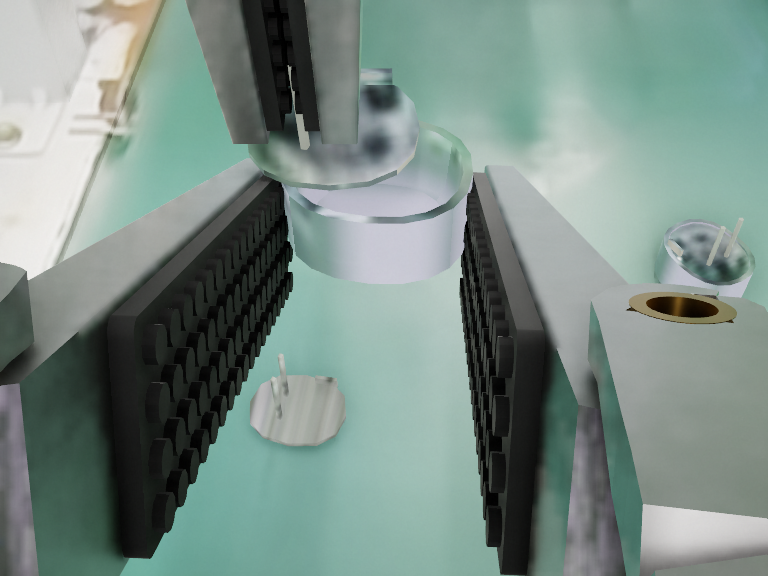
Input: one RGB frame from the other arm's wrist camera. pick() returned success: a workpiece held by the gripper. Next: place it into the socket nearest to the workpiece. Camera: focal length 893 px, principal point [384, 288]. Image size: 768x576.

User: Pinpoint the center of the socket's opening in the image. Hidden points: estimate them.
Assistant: [376, 167]
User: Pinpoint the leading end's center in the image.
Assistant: [333, 132]
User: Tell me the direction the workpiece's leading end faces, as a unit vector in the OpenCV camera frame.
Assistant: [0.02, 0.51, 0.86]
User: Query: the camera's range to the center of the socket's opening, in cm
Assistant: 12.7 cm
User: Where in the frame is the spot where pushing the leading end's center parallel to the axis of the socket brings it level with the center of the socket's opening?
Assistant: [334, 156]
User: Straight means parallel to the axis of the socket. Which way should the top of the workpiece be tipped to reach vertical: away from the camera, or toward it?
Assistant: away
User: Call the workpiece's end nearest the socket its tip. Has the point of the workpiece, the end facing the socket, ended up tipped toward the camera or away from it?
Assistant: Away from it
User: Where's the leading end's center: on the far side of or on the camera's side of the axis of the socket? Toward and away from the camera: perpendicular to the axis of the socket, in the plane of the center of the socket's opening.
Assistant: Far side
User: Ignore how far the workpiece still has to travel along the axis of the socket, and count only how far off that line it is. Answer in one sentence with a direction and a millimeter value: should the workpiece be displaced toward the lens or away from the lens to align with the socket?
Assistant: It should be displaced 2.8 mm toward the lens.
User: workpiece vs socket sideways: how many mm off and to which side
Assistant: 5.9 mm, left
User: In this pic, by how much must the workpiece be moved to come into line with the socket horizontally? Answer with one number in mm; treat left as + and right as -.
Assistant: -5.9 mm
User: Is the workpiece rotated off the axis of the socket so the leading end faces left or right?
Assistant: Right
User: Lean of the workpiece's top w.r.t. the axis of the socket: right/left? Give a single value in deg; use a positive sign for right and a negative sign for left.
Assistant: -1.6
